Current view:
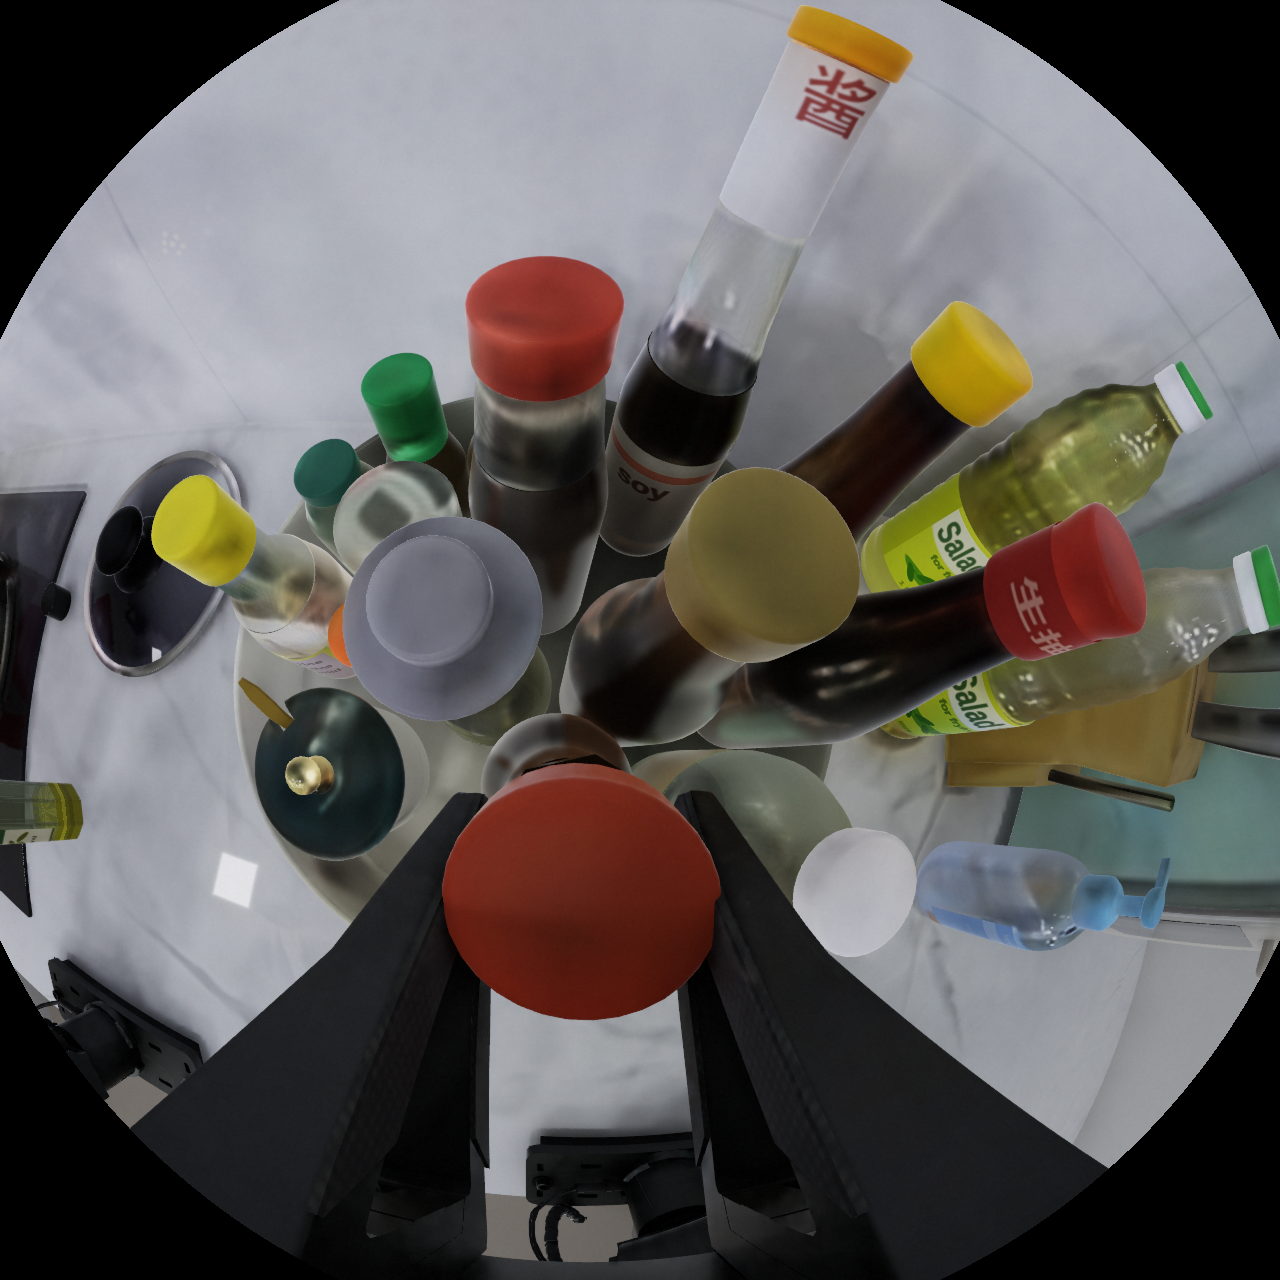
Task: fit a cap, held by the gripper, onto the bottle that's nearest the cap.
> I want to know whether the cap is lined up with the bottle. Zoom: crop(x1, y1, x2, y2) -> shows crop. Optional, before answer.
crop(430, 680, 760, 1010)
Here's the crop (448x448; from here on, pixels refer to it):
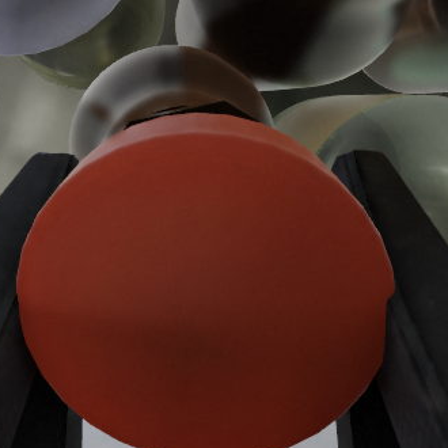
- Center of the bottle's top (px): (205, 225)
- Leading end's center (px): (205, 260)
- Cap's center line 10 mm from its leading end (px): (207, 302)
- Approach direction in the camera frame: [-0.19, 0.23, 0.95]
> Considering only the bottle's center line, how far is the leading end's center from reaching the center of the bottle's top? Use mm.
Unclear when looking along the axis: probably 0 to 5 mm. A side view would help.
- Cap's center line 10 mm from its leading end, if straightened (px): (215, 288)
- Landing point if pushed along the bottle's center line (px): (204, 255)
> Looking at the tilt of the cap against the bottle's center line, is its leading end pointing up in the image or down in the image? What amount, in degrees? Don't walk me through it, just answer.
7.0° up
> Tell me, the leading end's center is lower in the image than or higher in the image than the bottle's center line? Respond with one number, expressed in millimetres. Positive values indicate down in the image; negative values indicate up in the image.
3
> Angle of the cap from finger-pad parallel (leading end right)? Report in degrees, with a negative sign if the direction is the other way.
-1.5
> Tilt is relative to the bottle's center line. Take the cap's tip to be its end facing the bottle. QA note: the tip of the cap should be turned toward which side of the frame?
Left
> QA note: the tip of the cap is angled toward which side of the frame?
Right
